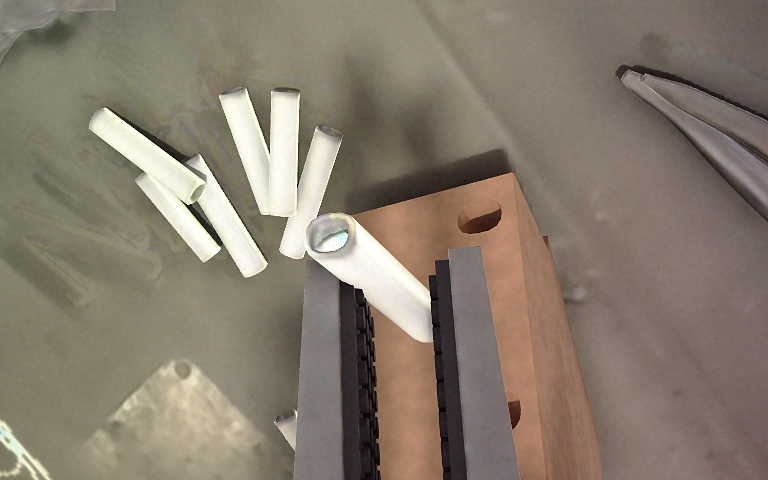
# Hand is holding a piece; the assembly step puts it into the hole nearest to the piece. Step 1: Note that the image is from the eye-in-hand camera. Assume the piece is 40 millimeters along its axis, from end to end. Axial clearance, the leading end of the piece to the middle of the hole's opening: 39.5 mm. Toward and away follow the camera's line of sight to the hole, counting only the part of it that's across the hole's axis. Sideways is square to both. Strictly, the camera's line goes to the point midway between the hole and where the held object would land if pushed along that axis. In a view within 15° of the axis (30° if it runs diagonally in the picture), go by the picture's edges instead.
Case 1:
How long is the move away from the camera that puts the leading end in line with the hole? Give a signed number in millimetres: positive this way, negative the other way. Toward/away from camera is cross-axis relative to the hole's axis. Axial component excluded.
+4.0
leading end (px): [432, 324]
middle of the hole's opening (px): [494, 412]
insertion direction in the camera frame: [0.38, 0.58, 0.72]
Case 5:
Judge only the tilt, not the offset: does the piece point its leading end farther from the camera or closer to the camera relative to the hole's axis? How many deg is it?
13° farther
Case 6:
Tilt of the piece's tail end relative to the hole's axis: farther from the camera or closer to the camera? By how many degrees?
13° closer
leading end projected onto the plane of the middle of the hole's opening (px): [501, 428]
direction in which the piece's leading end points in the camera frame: [0.37, 0.37, 0.85]
